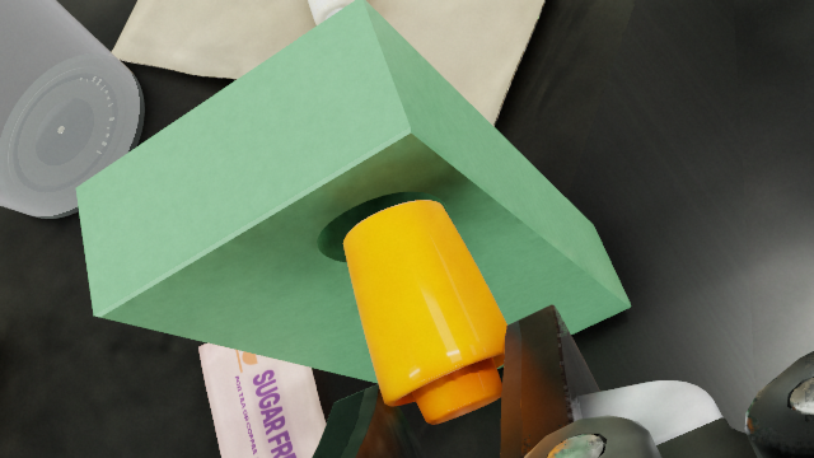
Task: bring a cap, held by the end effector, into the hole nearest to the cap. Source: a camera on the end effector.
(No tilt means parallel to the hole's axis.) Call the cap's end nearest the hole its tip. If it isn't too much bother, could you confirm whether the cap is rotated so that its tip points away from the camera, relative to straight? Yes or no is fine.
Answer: No
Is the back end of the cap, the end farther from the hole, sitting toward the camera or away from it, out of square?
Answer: Away from it
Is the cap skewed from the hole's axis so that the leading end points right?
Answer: no
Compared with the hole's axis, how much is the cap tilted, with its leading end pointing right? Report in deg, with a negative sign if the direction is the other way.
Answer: -2.6
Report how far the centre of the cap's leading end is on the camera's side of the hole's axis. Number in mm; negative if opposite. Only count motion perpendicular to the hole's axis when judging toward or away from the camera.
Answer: 13.3
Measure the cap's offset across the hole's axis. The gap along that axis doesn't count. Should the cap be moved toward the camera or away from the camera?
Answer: away from the camera
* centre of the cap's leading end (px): (392, 224)
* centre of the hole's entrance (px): (383, 229)
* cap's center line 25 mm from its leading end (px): (458, 392)
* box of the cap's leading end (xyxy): [341, 197, 442, 249]
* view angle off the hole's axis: 63.1°
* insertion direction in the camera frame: [-0.29, -0.85, 0.45]
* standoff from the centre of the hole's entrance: 6.5 mm
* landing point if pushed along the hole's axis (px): (379, 186)
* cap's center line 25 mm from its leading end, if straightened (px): (449, 390)
